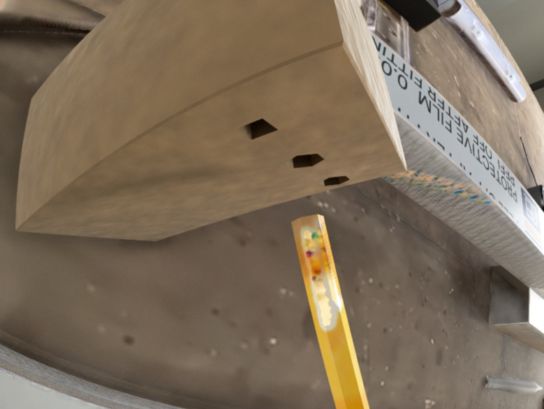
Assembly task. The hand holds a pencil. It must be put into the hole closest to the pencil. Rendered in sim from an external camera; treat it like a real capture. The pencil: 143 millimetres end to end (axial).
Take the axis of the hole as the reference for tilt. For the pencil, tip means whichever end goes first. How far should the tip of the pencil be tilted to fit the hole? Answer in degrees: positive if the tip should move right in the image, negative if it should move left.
+3°
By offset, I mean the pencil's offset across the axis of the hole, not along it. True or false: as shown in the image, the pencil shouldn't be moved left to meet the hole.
True
